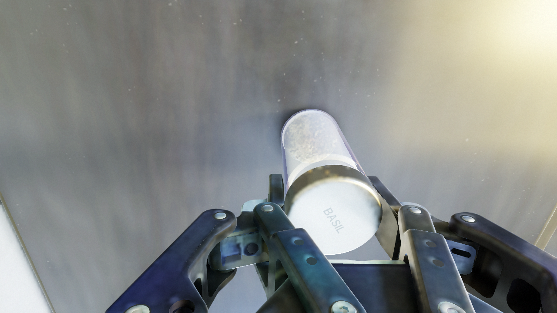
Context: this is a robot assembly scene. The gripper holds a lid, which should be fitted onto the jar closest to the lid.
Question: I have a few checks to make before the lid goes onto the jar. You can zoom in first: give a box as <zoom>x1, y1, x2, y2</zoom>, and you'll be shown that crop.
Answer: <zoom>230, 110, 370, 250</zoom>
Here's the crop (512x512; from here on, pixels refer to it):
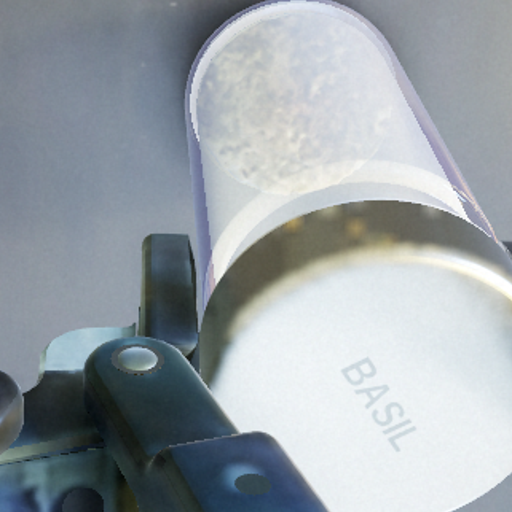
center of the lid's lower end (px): (362, 338)
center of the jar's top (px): (354, 302)
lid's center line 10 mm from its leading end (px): (376, 385)
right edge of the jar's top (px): (500, 261)
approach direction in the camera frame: [-0.03, -0.46, 0.89]
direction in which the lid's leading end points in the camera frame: [-0.04, -0.47, 0.88]
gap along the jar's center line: 10 mm
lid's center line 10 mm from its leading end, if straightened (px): (376, 384)
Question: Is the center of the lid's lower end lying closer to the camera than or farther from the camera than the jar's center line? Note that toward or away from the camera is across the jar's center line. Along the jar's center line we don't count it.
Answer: closer
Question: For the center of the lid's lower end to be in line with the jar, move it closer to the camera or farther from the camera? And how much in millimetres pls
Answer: farther, 1 mm
